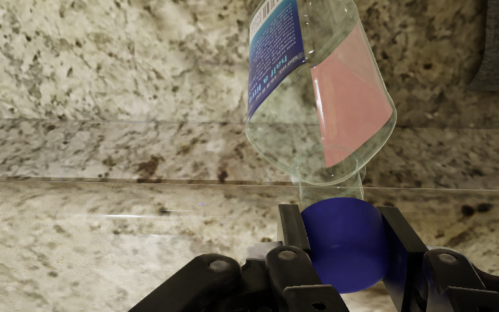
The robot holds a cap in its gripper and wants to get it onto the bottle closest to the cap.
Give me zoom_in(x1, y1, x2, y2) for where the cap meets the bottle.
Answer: zoom_in(200, 82, 430, 312)
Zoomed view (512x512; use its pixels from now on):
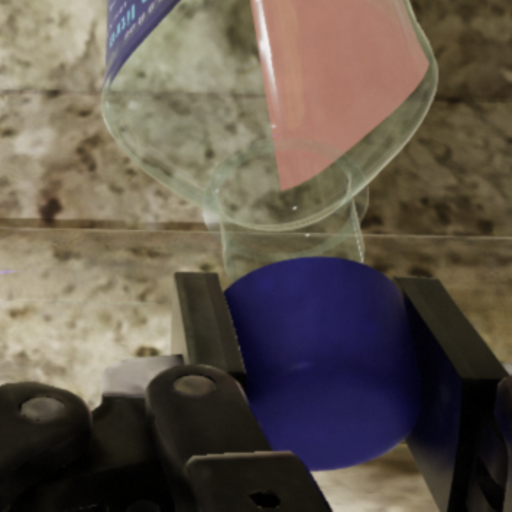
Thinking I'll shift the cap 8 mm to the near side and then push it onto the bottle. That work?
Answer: No. That move goes the wrong way. Shift the cap 8 mm to the far side. Then guide it straight on.
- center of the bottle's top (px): (293, 258)
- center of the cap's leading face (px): (306, 320)
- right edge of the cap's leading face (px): (404, 306)
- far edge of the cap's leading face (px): (315, 376)
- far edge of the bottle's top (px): (301, 303)
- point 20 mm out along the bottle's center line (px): (308, 345)
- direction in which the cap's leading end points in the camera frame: [0.01, -0.68, 0.73]
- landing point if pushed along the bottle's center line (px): (290, 227)
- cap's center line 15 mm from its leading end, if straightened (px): (318, 397)
